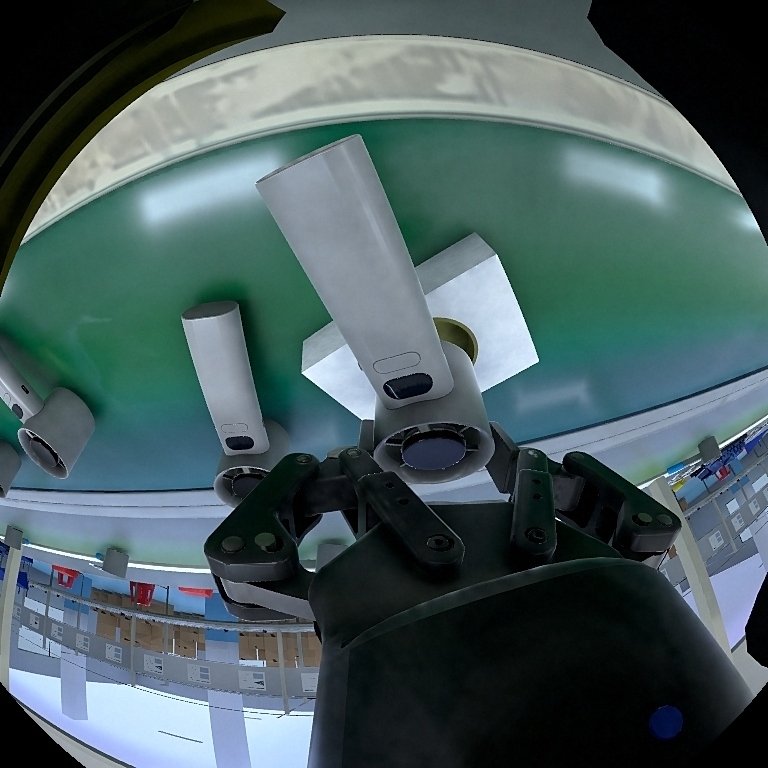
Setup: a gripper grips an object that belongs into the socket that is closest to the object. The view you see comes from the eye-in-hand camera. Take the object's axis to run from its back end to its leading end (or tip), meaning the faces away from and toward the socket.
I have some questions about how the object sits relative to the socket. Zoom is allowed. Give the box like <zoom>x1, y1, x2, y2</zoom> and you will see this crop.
<zoom>340, 290, 540, 490</zoom>
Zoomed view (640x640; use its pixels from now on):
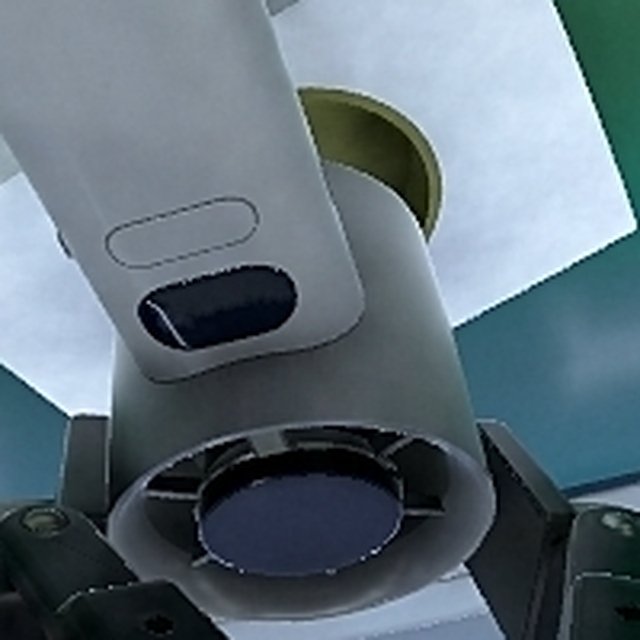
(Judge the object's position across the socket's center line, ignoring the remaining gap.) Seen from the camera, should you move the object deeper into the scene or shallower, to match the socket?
Shallower
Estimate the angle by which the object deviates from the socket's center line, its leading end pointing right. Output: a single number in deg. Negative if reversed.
8
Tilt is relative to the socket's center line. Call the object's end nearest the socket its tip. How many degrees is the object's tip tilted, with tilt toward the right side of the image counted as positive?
8°
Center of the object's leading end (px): (272, 273)
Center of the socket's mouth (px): (280, 228)
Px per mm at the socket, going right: 5.5
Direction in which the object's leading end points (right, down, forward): [0.00, -0.73, 0.68]
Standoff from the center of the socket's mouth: 8 mm
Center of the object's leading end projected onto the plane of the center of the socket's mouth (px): (262, 242)
